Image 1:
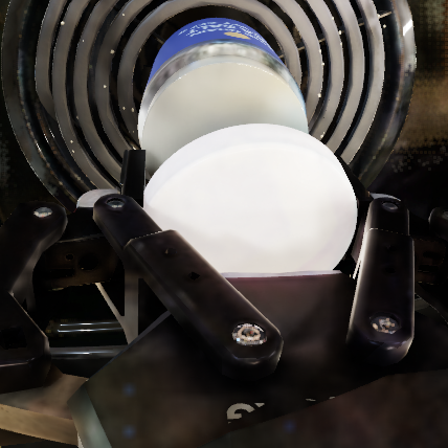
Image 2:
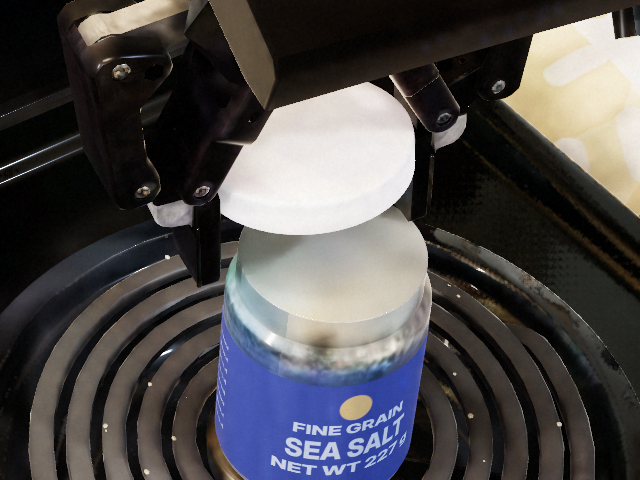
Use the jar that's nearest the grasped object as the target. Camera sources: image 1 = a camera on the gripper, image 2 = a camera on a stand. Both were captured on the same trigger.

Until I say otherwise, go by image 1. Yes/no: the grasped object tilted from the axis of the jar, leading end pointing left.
yes

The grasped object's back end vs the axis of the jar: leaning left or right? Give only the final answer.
right

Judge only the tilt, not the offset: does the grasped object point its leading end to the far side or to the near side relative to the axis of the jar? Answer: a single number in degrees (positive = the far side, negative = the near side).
-8

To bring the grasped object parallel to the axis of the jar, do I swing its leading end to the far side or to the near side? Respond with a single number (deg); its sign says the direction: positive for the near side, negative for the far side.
-8

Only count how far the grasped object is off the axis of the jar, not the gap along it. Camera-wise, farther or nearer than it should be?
Farther

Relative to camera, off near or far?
Far

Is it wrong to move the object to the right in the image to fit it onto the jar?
Yes

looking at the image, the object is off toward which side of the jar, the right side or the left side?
the right side
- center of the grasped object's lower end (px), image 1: (245, 217)
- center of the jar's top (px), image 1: (226, 145)
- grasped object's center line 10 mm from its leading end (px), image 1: (251, 238)
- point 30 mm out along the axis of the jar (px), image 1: (234, 185)
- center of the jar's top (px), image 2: (333, 251)
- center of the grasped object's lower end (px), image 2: (305, 165)
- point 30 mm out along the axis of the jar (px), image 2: (342, 179)
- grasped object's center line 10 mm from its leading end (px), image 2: (304, 138)
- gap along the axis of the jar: 26 mm
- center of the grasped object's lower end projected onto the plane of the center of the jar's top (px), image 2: (298, 227)
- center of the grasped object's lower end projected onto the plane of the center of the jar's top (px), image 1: (237, 180)

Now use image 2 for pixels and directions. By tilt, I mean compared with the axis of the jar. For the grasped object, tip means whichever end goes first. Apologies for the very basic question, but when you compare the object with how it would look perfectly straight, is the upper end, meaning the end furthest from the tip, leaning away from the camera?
Yes

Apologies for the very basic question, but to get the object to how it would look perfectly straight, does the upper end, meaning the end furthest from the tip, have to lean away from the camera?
No

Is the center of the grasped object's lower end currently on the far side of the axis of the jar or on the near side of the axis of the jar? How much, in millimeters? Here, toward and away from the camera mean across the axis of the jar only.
far side, 9 mm

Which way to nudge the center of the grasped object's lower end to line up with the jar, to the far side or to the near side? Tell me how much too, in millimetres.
near side, 9 mm
